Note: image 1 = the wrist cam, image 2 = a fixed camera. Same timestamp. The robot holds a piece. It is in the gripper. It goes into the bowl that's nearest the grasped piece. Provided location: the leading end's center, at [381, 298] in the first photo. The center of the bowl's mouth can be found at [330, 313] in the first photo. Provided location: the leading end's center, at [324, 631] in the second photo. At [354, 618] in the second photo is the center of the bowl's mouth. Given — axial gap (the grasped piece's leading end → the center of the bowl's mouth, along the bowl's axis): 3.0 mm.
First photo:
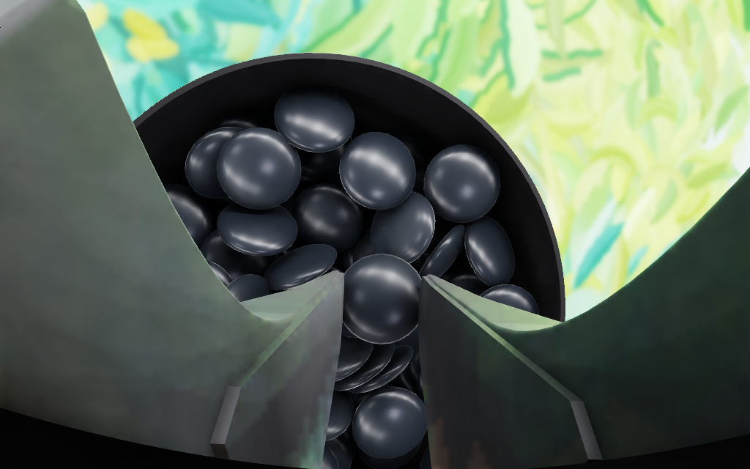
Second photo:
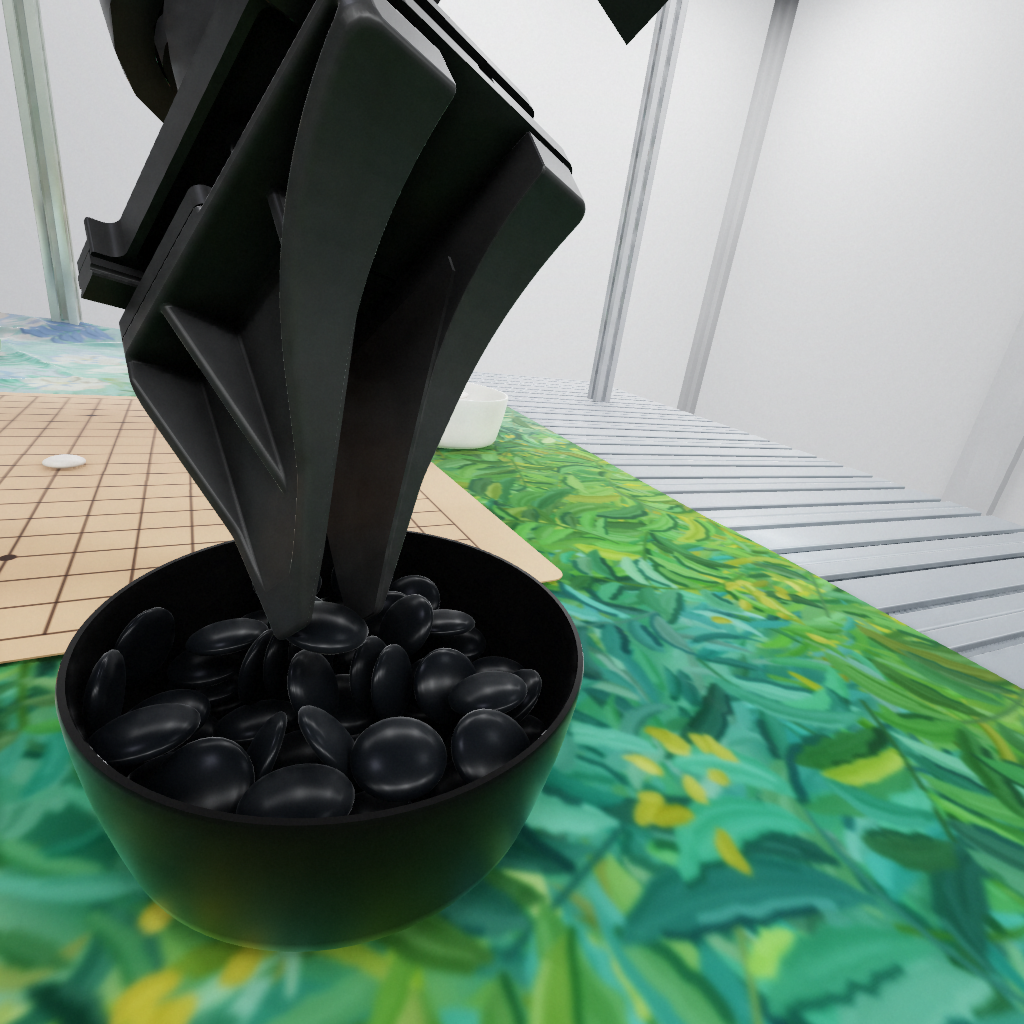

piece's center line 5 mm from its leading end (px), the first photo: [382, 298]
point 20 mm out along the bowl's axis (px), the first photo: [342, 326]
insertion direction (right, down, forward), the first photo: [-0.21, 0.01, 0.98]
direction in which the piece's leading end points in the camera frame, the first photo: [-0.06, 0.11, 0.99]
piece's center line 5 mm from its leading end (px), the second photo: [328, 614]
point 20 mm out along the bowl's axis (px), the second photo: [356, 554]
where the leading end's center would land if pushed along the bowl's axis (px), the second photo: [323, 641]
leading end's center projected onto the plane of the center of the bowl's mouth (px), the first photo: [378, 297]
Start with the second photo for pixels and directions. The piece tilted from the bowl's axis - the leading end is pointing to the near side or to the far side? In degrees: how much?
0 deg
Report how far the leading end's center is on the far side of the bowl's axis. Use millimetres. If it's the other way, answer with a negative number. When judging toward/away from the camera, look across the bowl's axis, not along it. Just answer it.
-10.2
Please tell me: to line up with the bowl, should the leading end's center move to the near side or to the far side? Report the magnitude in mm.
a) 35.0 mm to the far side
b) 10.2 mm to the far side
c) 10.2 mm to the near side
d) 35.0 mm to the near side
b
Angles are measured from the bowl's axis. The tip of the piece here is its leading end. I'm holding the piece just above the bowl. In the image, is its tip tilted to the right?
No
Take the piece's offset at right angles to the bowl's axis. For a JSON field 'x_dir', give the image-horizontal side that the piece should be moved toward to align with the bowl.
right
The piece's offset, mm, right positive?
-7.6 mm
